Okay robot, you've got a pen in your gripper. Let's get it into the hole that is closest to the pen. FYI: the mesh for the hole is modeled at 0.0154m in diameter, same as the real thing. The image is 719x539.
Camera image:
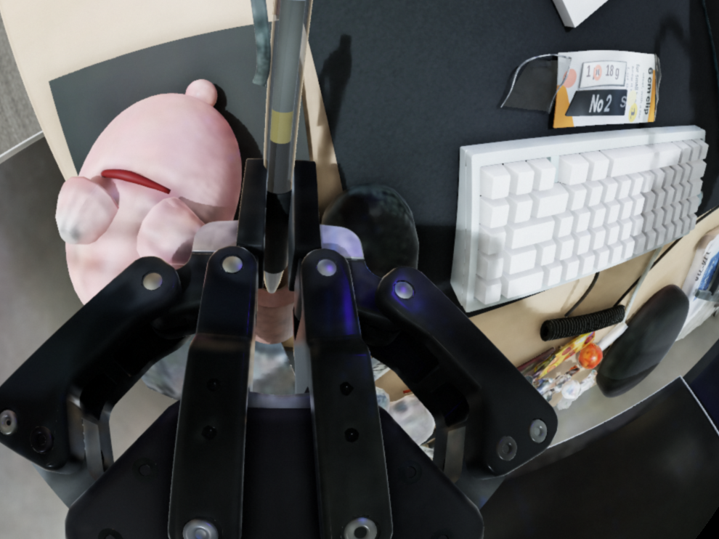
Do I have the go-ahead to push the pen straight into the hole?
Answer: No. Tilt the pen's tail end 7° nearer to the camera, pivoting on its leading end. Shift the pen 9.6 mm further from the camera. Then slide it straight in.
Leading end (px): (271, 290)
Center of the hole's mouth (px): (272, 275)
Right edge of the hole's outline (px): (289, 276)
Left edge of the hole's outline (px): (255, 274)
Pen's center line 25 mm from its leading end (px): (274, 249)
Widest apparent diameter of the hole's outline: 34 px
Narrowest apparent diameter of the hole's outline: 28 px
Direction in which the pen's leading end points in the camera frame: [-0.08, 0.75, 0.65]
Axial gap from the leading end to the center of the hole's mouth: 3.2 mm
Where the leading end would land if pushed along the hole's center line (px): (271, 293)
